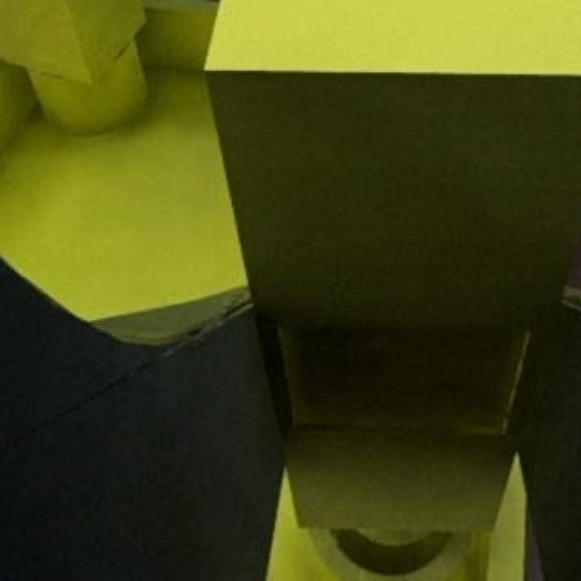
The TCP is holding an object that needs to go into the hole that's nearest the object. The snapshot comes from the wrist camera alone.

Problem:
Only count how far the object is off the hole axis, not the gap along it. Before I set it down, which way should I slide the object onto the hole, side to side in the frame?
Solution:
Left

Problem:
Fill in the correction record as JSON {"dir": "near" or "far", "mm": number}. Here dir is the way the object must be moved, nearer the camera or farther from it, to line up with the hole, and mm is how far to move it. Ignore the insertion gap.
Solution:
{"dir": "near", "mm": 1.7}

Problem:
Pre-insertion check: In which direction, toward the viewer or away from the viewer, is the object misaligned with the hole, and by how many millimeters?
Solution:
Away from the viewer, 1.7 mm

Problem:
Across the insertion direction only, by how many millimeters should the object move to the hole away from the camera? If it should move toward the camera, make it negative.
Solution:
-1.7 mm
